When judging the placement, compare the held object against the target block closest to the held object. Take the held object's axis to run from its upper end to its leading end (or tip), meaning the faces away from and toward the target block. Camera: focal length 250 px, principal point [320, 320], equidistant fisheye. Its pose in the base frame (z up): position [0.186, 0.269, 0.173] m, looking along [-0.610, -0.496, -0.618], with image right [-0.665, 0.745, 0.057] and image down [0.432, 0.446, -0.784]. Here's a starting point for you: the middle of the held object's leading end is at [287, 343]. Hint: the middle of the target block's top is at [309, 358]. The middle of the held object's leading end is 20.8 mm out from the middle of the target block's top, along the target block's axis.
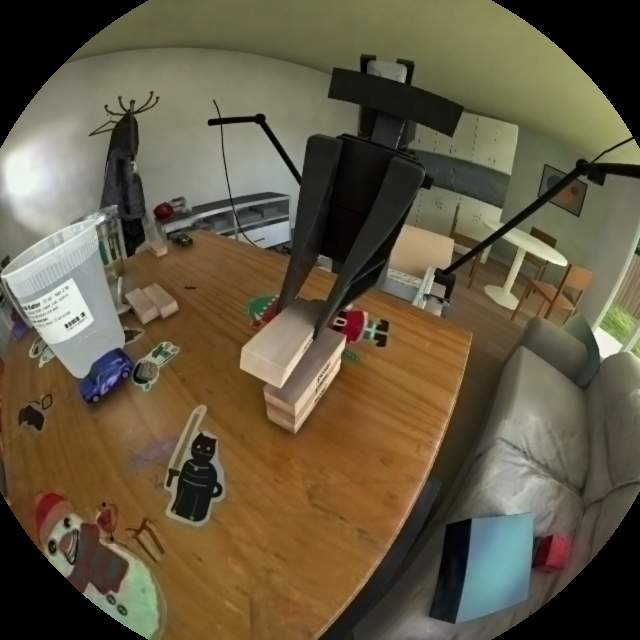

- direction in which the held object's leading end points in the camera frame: [-0.29, 0.82, 0.49]
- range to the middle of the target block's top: 17.5 cm
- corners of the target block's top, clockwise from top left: [319, 323], [347, 334], [295, 406], [261, 387]
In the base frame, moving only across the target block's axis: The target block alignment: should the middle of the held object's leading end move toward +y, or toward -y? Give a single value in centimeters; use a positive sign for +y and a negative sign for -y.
0.57
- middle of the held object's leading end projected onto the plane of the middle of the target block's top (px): [288, 365]
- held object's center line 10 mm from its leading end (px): [291, 330]
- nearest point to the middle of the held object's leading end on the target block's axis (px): [310, 336]
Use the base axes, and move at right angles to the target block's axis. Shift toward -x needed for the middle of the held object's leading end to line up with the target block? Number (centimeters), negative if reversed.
1.42
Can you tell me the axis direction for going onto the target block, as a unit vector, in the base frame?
[0.00, 0.00, -1.00]
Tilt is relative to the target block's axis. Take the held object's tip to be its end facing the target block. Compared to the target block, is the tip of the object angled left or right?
Left.
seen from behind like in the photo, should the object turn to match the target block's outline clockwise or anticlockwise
clockwise
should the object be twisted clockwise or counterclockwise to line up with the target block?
clockwise
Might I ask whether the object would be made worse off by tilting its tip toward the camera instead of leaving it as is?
Yes
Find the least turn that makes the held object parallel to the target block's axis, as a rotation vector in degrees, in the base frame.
[5, 15, 0]
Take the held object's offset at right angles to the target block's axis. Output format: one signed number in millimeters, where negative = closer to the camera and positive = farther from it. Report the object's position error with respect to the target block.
-6.0
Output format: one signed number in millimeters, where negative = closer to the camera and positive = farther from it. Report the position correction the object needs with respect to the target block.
6.0
